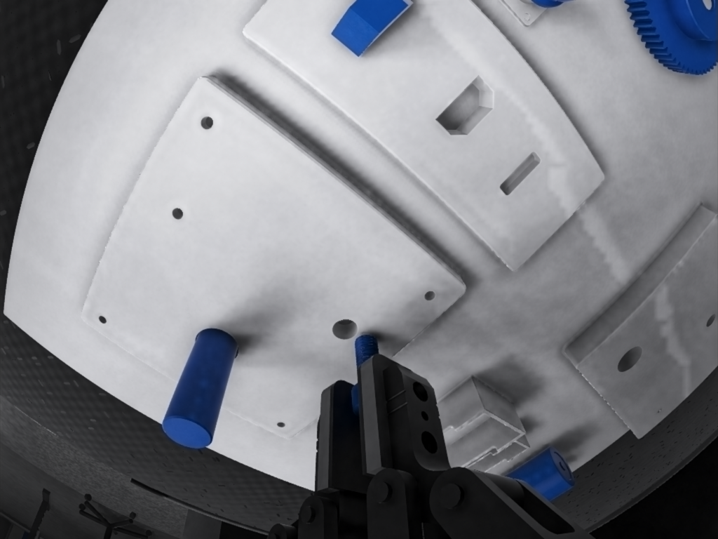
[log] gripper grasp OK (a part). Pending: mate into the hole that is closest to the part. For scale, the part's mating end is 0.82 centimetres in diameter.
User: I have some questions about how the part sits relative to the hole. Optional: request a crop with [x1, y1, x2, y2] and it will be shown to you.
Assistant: [310, 290, 420, 400]
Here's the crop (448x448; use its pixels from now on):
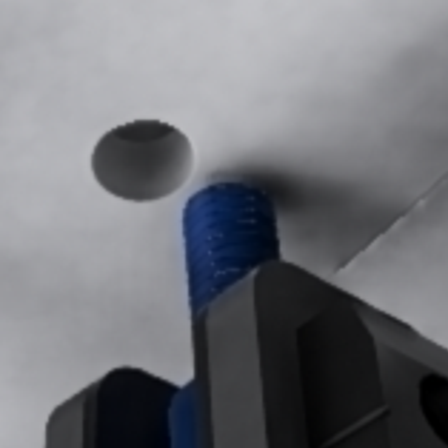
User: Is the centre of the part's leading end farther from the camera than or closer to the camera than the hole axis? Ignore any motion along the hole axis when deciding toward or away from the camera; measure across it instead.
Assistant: farther
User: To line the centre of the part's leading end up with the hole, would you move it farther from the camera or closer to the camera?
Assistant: closer
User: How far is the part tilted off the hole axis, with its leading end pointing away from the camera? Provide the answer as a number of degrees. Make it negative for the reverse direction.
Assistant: -11.3
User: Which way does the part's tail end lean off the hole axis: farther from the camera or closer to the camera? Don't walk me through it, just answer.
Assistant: farther
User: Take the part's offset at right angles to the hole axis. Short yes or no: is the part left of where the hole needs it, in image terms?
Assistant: No
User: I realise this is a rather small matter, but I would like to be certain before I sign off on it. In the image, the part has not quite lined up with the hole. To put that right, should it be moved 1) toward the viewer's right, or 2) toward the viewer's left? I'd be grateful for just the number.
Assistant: 2
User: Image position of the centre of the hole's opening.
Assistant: [143, 162]
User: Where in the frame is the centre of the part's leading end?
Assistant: [227, 209]
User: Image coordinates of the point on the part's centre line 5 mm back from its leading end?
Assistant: [232, 253]
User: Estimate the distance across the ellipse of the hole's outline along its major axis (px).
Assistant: 101
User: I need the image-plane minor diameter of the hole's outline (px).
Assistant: 79
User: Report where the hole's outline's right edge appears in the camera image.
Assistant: [194, 157]
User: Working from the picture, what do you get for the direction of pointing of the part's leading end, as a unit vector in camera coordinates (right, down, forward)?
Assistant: [-0.07, -0.64, 0.77]
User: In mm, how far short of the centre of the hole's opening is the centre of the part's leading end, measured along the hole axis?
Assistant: 1.5 mm
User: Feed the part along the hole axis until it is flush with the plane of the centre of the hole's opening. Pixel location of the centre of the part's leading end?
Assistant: [226, 198]
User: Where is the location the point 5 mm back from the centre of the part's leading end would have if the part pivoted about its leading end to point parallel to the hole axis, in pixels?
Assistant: [232, 245]
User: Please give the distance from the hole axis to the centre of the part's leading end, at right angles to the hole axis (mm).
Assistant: 8.6
